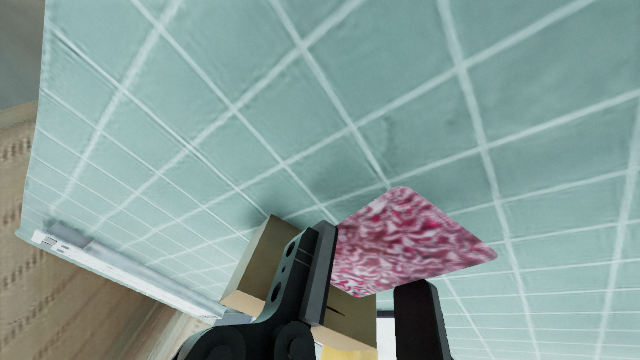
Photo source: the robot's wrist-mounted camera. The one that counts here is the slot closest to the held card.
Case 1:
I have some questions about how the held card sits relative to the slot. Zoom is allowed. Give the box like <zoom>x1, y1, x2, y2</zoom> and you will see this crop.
<zoom>200, 20, 540, 360</zoom>
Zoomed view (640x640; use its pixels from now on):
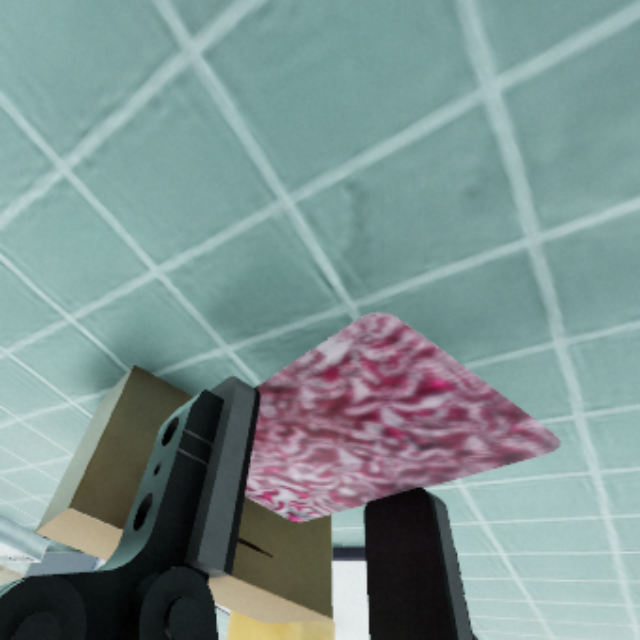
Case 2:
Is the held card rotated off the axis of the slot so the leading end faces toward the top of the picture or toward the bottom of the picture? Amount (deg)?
0.5 deg up
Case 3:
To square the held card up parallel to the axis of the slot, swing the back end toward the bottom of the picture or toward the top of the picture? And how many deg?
0.5 deg up
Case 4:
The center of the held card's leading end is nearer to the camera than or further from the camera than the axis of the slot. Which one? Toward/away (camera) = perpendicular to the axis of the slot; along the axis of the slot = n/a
nearer
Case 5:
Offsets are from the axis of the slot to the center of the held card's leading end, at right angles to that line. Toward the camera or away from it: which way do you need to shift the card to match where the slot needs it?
Away
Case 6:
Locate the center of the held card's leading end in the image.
(229, 489)
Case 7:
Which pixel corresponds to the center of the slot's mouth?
(210, 526)
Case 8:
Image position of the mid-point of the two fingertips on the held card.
(319, 461)
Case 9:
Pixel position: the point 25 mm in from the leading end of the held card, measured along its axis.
(278, 468)
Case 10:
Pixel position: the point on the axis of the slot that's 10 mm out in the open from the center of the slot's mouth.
(225, 520)
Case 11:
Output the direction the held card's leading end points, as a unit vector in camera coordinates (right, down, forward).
[-0.56, 0.54, 0.63]
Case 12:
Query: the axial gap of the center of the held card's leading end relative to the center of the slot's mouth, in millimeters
21.6
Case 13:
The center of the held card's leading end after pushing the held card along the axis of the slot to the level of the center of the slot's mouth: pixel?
(196, 504)
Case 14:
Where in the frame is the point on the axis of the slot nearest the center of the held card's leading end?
(245, 513)
